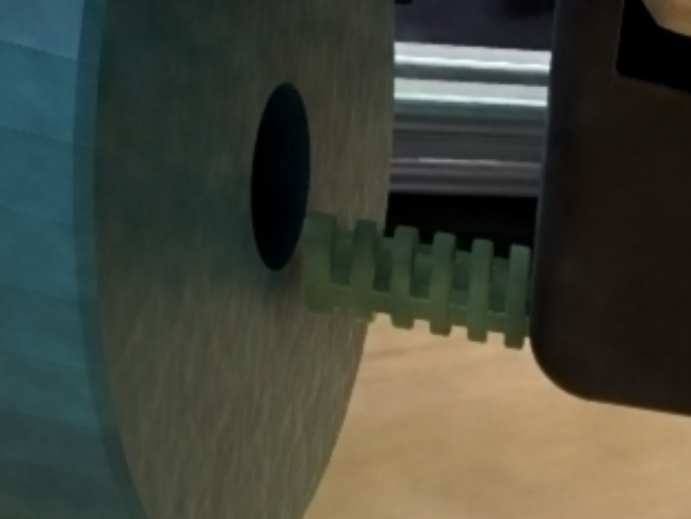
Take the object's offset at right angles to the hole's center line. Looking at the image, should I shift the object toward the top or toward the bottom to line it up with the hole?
Shift it toward the top of the image.
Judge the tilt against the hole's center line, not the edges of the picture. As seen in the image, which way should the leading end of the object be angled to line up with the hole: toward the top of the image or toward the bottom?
top
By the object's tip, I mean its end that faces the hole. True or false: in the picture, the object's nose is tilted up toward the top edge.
False
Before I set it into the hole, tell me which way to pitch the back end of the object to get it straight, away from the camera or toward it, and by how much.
Toward the camera by 8.3°
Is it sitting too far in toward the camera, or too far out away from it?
Too far out away from it
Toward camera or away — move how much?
2.4 mm toward the camera.
